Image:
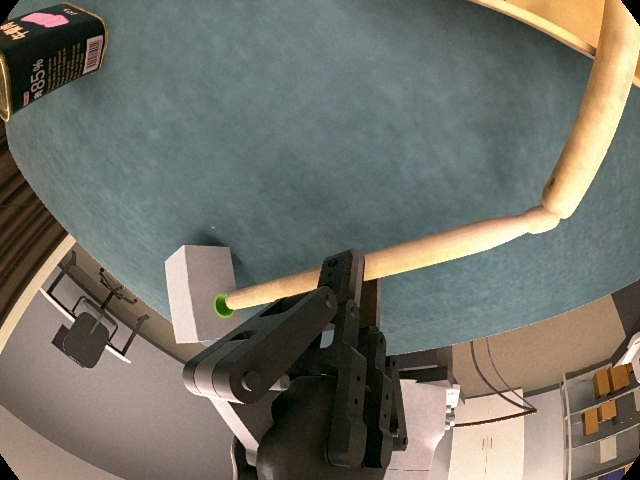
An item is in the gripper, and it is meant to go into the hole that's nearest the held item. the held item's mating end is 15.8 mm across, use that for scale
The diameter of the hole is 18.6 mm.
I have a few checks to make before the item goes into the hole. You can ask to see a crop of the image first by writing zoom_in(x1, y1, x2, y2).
zoom_in(210, 250, 310, 350)
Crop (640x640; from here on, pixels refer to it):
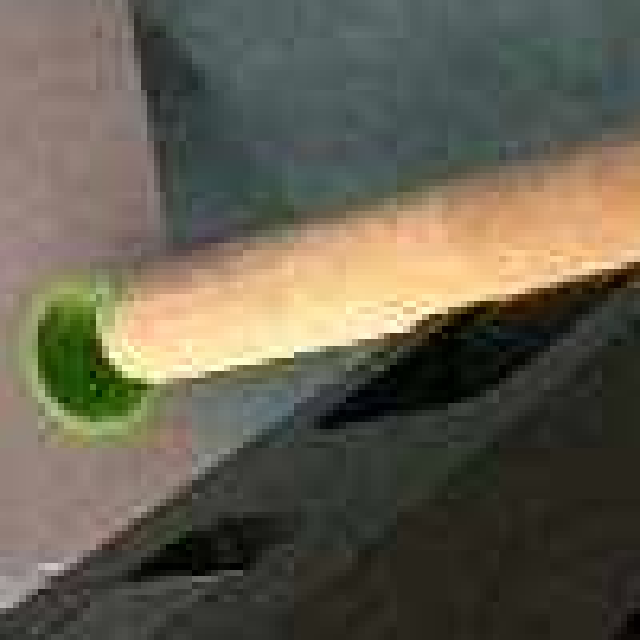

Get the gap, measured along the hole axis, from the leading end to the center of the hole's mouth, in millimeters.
2

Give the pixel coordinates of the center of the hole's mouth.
(94, 354)

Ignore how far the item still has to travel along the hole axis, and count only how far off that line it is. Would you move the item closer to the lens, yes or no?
Yes

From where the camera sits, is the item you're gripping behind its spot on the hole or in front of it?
Behind

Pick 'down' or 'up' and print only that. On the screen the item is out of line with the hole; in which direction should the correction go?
down

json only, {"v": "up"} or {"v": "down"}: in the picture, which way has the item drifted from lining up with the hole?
{"v": "up"}

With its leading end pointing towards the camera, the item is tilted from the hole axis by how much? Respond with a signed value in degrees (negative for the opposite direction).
4

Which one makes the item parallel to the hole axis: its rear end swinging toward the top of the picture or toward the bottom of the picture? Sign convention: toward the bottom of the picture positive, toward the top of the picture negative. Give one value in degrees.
-3

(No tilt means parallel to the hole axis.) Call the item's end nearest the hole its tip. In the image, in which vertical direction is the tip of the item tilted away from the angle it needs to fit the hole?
Up

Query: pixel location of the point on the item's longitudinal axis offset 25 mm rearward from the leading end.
(248, 303)

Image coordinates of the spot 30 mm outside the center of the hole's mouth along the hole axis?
(215, 318)

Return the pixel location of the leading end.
(133, 327)

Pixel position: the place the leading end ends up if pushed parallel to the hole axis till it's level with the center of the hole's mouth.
(123, 330)

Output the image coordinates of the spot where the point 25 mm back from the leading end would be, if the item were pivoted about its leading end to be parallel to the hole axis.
(235, 295)
